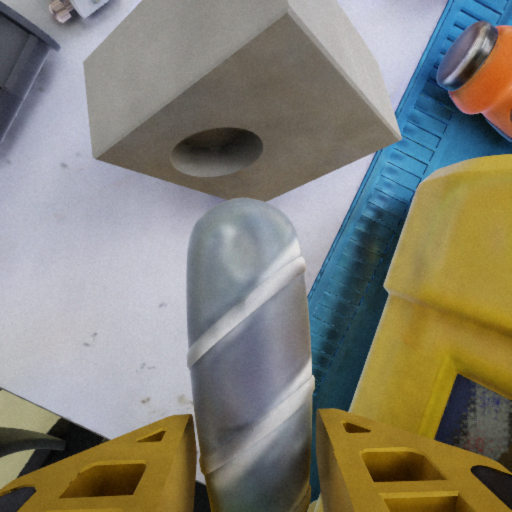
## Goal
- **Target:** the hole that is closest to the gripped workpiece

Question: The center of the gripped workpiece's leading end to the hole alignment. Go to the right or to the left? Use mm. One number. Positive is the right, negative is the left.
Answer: -4
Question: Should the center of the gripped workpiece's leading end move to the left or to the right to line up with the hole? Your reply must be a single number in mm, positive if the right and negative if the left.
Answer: -4
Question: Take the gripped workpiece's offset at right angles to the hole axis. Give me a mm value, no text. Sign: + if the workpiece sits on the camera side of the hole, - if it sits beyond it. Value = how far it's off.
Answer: 16
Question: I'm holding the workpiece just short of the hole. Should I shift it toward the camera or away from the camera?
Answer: I should shift it away from the camera.
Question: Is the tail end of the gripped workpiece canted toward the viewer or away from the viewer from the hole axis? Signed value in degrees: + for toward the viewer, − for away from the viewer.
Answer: -6
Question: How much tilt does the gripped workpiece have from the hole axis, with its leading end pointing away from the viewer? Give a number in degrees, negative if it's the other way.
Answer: -6
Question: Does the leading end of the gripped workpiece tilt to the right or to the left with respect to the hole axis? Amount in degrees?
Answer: 7° right
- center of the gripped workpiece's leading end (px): [241, 201]
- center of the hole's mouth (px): [217, 154]
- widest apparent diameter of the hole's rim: 94 px
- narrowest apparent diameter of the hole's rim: 48 px
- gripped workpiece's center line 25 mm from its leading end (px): [247, 313]
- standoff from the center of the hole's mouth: 21 mm
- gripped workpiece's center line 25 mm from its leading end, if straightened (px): [262, 311]
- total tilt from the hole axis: 9°
